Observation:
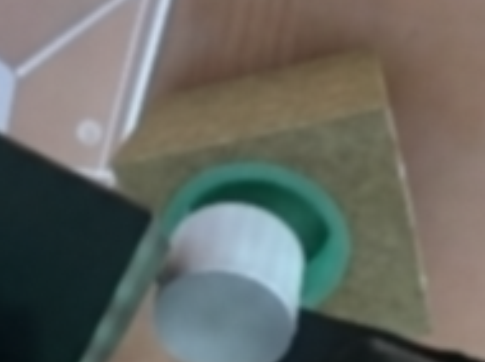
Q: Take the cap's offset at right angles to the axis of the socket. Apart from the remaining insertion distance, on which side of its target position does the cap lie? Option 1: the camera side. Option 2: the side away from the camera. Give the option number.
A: 1
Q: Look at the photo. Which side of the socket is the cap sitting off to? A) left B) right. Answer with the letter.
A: A
